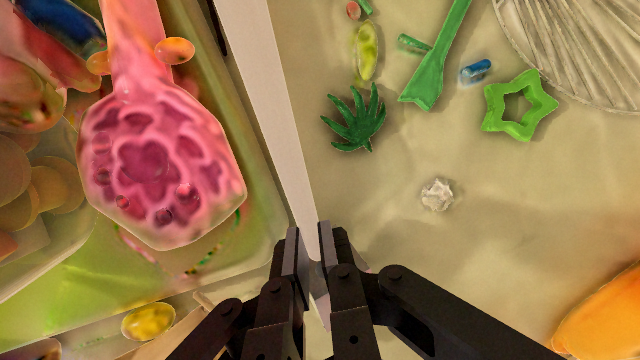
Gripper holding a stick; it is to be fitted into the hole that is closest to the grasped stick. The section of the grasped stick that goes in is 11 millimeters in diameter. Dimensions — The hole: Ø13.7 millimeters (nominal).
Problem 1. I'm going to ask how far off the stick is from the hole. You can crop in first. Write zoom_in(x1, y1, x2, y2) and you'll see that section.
zoom_in(260, 200, 390, 330)
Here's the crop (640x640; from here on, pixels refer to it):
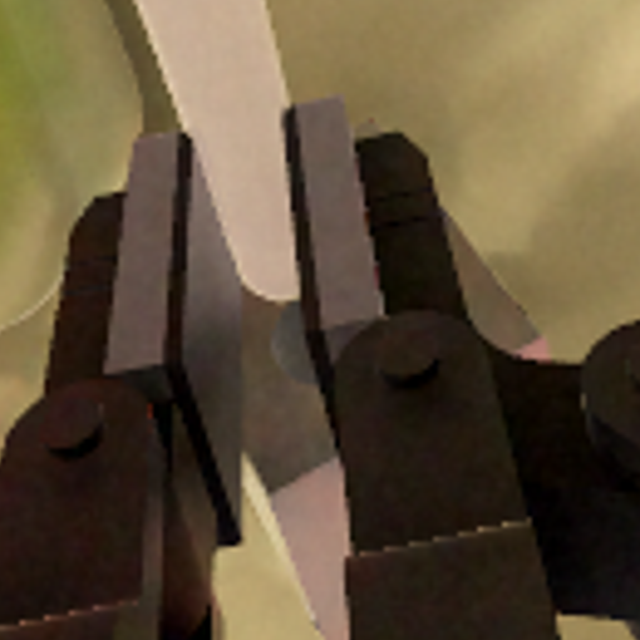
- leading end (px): (291, 287)
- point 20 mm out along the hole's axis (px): (295, 231)
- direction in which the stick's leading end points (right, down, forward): [0.23, 0.87, 0.44]
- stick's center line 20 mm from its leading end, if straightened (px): (254, 173)
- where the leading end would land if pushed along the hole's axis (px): (312, 354)

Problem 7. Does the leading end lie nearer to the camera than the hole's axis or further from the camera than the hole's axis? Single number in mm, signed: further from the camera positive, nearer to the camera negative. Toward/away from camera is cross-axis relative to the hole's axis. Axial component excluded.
-1.9

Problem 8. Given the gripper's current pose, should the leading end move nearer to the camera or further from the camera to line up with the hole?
further

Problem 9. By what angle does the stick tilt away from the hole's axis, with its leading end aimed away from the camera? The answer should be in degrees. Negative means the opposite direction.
-12

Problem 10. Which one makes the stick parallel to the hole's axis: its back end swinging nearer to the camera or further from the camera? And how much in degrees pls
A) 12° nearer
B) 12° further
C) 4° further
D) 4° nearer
A

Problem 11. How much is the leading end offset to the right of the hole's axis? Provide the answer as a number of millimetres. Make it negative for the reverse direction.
-2.4
